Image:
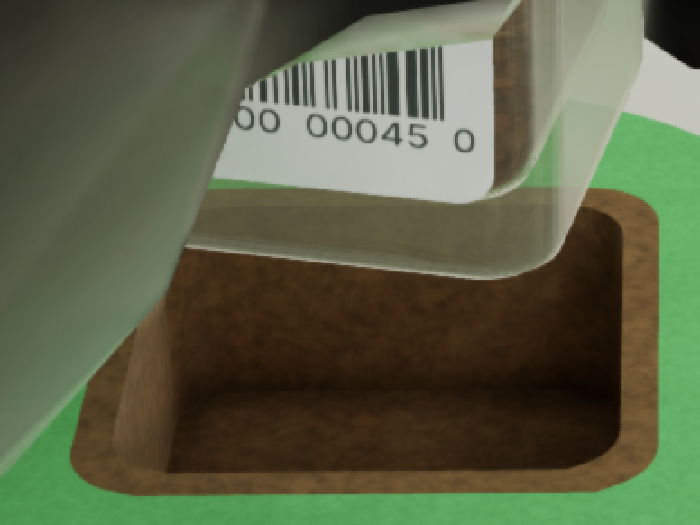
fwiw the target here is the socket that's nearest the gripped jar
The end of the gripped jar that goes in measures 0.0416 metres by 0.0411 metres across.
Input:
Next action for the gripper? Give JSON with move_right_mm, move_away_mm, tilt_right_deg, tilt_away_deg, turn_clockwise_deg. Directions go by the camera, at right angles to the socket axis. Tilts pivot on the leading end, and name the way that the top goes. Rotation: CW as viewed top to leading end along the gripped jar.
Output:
{"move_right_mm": 0.4, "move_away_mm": -0.2, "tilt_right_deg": -1, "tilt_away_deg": -1, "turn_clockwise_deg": -11}
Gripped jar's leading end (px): [364, 152]
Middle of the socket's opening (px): [379, 330]
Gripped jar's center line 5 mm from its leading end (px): [362, 99]
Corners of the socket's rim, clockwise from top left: [165, 206], [624, 203], [619, 469], [103, 473]
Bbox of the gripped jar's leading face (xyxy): [53, 23, 648, 298]
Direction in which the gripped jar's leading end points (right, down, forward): [-0.02, 0.87, 0.50]
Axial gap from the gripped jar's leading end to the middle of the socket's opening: 17.7 mm
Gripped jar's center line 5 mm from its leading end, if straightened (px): [361, 100]
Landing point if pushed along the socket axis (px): [375, 329]
